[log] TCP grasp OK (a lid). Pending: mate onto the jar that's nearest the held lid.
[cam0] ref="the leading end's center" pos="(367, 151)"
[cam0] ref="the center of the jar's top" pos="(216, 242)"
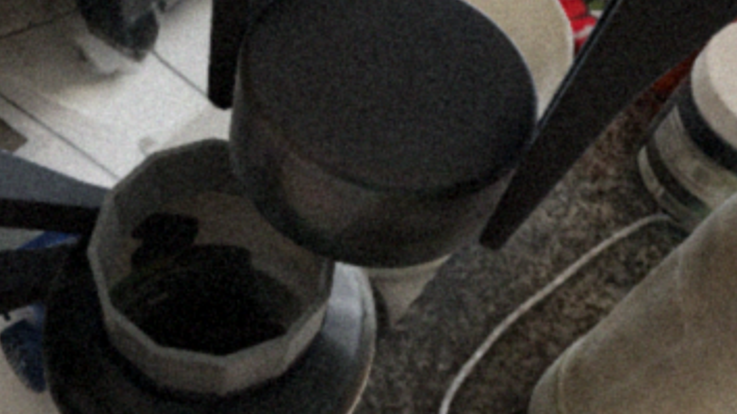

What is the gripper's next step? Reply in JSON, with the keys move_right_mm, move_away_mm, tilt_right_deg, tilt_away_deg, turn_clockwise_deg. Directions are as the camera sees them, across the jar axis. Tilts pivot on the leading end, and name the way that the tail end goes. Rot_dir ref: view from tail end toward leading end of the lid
{"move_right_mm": -22.3, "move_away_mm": -16.3, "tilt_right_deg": -2, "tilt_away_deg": -7, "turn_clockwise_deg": 0}

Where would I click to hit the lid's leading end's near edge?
(356, 270)

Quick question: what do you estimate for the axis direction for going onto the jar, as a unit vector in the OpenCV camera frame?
[-0.15, 0.53, 0.83]

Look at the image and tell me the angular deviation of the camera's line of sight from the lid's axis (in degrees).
40

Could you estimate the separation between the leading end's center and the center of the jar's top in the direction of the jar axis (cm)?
0.94

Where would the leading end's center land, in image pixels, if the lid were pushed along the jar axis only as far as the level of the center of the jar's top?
(359, 179)
